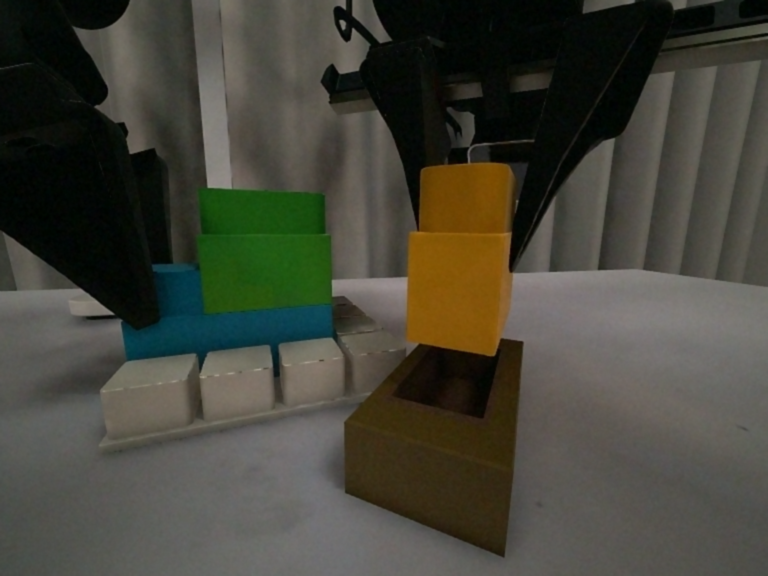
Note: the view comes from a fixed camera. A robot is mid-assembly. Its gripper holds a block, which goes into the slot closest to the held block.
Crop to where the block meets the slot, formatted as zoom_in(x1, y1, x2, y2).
zoom_in(240, 70, 640, 470)
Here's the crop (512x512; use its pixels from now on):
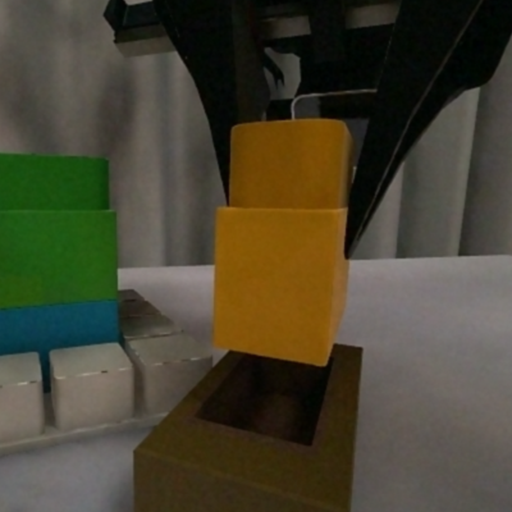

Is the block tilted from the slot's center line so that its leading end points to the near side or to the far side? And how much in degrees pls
0°

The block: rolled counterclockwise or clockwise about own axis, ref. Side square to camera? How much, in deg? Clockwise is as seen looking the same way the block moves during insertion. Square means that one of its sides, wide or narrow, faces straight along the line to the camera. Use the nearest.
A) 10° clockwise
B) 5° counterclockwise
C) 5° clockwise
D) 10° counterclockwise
A

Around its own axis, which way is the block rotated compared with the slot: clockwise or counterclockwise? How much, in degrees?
1° clockwise
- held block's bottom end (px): (289, 324)
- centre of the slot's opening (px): (275, 382)
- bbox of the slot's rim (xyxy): [192, 344, 334, 446]
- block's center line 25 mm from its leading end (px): (294, 246)
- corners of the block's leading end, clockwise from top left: (211, 347), (267, 298), (345, 307), (325, 367)
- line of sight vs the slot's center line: 65°
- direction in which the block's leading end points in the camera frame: [-0.01, 0.98, 0.20]
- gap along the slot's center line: 19 mm
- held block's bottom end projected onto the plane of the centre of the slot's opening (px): (285, 380)
